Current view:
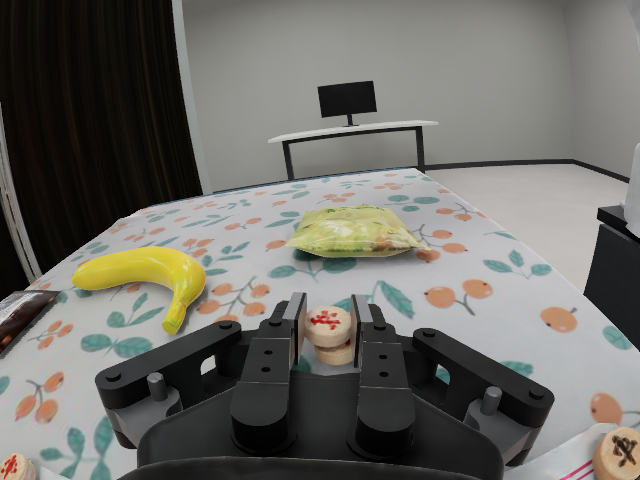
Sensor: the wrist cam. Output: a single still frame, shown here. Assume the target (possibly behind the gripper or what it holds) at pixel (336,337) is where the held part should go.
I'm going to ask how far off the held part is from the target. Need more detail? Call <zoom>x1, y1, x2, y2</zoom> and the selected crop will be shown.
<zoom>280, 280, 400, 400</zoom>
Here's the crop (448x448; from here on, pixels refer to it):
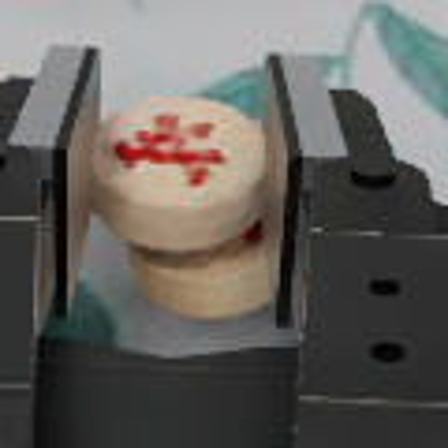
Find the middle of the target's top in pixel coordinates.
(211, 215)
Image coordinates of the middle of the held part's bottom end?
(177, 197)
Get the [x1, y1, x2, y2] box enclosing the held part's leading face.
[88, 144, 265, 257]
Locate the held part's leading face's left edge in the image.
(88, 199)
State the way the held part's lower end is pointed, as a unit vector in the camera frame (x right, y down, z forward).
[-0.01, 0.92, 0.39]
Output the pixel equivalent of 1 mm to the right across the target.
7.1
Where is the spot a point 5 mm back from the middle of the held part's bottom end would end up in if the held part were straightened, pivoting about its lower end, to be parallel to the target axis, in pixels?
(173, 169)
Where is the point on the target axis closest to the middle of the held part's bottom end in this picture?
(208, 193)
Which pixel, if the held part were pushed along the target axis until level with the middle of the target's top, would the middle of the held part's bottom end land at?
(181, 219)
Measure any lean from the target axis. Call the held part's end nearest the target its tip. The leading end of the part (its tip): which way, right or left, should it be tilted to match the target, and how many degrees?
Right, 9°
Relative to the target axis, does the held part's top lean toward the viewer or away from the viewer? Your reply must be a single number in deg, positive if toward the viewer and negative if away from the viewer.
1
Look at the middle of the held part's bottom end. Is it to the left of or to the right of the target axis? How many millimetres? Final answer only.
4 mm left
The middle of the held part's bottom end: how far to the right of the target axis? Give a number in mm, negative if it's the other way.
-4
